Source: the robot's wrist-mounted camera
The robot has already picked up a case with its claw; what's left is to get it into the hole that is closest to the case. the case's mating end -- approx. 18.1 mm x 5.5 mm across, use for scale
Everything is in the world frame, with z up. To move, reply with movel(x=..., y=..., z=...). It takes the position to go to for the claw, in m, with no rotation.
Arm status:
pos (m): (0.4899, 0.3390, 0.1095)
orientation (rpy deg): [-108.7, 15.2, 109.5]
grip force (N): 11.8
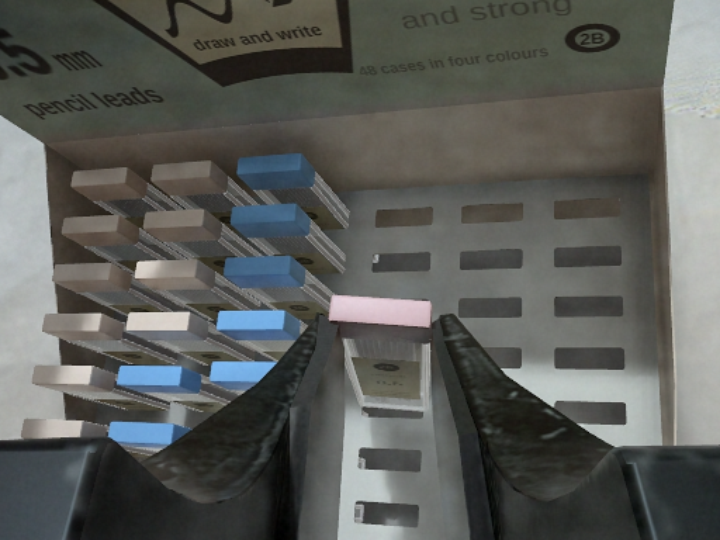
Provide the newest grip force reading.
11.8 N
